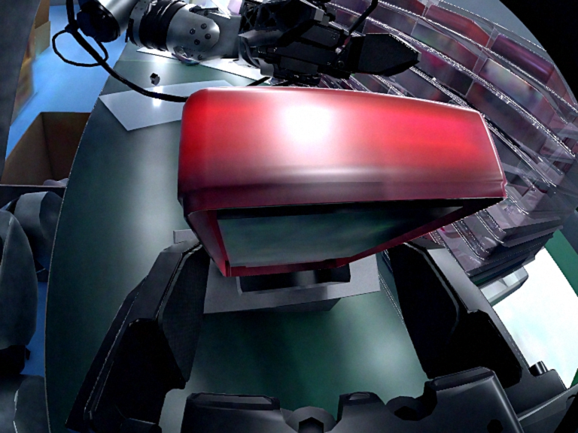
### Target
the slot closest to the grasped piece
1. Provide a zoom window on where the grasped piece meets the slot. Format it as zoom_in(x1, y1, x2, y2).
zoom_in(130, 120, 440, 430)
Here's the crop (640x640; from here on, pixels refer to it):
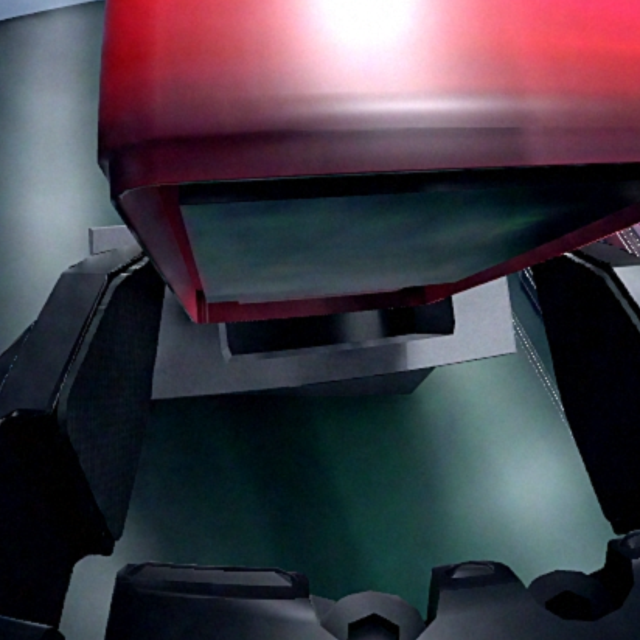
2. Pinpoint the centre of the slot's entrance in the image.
(338, 308)
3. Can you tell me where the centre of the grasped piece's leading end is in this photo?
(309, 277)
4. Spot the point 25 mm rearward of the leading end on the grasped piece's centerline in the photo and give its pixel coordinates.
(325, 259)
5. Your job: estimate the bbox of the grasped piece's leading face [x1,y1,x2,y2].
[191, 231, 423, 324]
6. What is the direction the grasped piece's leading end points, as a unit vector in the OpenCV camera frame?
[-0.16, 0.27, 0.95]
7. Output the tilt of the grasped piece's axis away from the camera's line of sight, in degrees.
12
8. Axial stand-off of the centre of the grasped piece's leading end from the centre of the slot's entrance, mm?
Hard to tell when looking along the axis: probably 0 to 16 mm. A side view would settle it.
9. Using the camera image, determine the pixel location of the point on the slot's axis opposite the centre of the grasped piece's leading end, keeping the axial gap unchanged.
(340, 308)
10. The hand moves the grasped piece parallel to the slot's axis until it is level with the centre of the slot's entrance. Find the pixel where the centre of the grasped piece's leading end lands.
(307, 278)
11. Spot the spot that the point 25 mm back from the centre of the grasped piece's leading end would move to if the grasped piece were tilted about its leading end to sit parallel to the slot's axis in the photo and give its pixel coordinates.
(320, 267)
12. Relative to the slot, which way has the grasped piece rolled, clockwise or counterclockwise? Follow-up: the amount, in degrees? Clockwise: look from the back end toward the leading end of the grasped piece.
1 degree clockwise
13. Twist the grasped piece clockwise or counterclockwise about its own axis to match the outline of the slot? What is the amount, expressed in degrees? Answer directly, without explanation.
1 degree counterclockwise
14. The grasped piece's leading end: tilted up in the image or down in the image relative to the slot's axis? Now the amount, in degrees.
4 degrees down
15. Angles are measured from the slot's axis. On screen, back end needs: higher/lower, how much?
Lower, 4°
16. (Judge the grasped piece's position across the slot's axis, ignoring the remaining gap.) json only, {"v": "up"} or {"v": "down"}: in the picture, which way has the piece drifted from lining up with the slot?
{"v": "up"}
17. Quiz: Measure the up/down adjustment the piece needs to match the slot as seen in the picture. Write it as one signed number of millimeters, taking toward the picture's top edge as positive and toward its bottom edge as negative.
-7.6 mm
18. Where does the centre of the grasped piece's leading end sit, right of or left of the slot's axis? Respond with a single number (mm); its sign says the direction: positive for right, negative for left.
-7.8
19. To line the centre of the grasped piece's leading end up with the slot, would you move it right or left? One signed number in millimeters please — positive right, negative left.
7.8
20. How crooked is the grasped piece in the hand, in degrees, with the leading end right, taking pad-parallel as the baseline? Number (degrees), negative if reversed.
-7
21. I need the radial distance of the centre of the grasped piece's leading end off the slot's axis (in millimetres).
10.9
